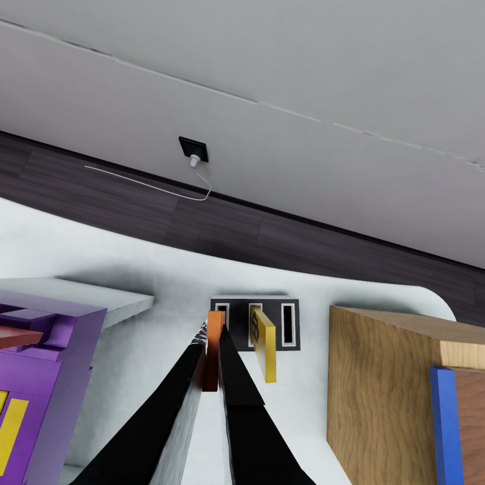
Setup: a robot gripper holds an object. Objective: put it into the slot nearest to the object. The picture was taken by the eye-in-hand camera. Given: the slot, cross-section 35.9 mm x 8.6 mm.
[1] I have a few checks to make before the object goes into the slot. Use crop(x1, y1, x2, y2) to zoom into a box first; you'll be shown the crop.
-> crop(130, 285, 330, 485)
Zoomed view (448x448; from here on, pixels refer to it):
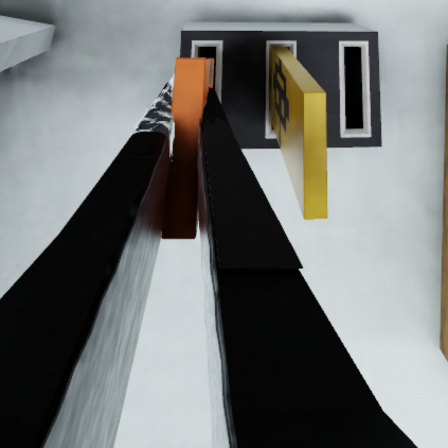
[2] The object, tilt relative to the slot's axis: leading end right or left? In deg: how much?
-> right, 2°
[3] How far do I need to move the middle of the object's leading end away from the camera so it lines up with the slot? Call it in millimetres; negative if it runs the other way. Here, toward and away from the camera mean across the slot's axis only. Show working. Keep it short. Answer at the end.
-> Leading end at (204, 100), slot at (205, 88)
Gap along the axis ≈ 6.1 mm
Pushed straight in, it lands at (204, 96)
Its miss has a component of 7.4 px farther from the camera
Scale that way ≈ 2.4 px/mm
Offset = 7.4 / 2.4 = 3.1 mm
Final answer: -3.1
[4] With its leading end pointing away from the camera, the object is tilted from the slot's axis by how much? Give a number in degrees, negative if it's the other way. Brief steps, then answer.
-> Leading end at (204, 100)
50 mm back along its center line: (196, 116)
If it were straight, that would be at (197, 152)
The difference has a component of 34.9 px closer to the camera
At about 3.51 px/mm, that's 34.9 / 3.51 = 9.9 mm
Its back end leans asin(9.9 / 50) = 11° that way, so its leading end points farther from the camera
Final answer: +11
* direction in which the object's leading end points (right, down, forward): [-0.07, 0.36, 0.93]
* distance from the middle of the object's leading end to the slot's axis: 3.1 mm
